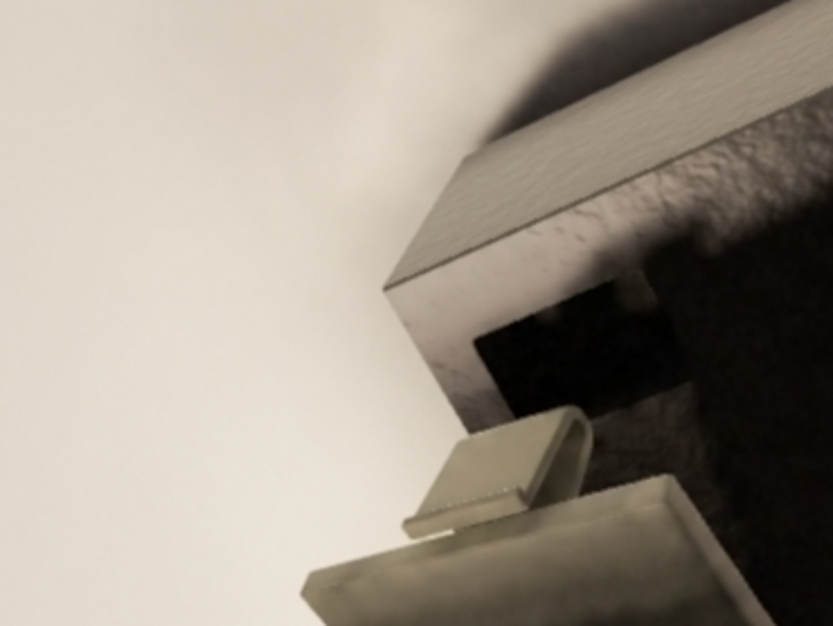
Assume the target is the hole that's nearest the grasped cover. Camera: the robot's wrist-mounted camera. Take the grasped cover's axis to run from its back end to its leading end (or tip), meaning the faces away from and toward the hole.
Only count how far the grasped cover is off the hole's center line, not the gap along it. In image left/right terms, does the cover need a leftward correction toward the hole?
No

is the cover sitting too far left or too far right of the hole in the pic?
too far left

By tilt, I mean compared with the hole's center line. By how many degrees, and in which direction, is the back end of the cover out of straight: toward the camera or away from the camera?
14°, away from the camera
